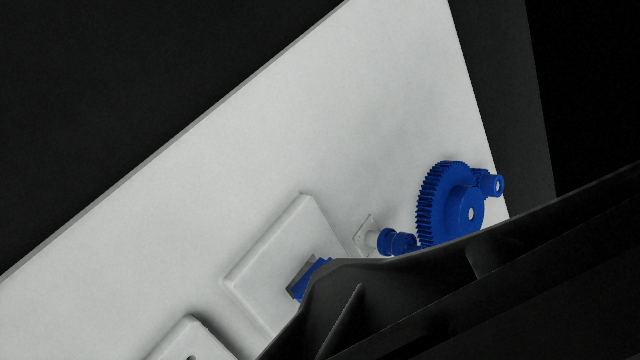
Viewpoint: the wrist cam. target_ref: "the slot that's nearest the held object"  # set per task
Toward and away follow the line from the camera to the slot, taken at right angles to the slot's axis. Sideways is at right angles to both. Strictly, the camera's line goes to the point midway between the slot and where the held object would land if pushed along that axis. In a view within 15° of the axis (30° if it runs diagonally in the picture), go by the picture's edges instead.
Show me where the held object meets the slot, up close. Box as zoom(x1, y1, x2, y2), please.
zoom(260, 230, 360, 330)
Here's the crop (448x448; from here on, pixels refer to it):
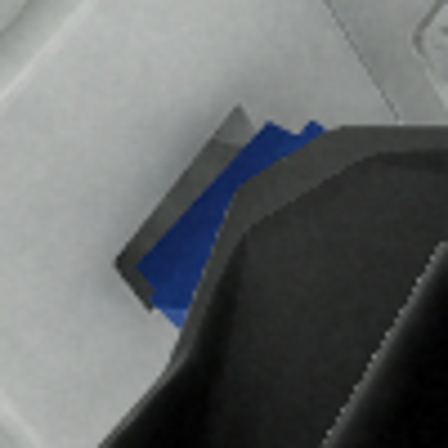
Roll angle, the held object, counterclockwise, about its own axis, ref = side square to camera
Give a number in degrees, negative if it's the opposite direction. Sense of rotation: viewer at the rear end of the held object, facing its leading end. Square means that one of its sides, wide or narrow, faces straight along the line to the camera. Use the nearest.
-11
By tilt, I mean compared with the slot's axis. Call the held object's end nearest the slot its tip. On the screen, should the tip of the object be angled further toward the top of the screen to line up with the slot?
No
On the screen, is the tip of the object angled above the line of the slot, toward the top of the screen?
Yes
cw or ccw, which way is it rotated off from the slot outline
ccw
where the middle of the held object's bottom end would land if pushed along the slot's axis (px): (194, 205)
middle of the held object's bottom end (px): (224, 216)
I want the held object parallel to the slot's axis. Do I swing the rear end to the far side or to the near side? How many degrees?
20 degrees to the far side
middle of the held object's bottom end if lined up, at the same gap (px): (226, 218)
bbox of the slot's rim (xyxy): [112, 102, 274, 314]
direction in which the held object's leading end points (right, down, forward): [-0.39, -0.03, 0.92]
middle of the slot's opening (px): (196, 206)
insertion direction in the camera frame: [-0.69, -0.08, 0.72]
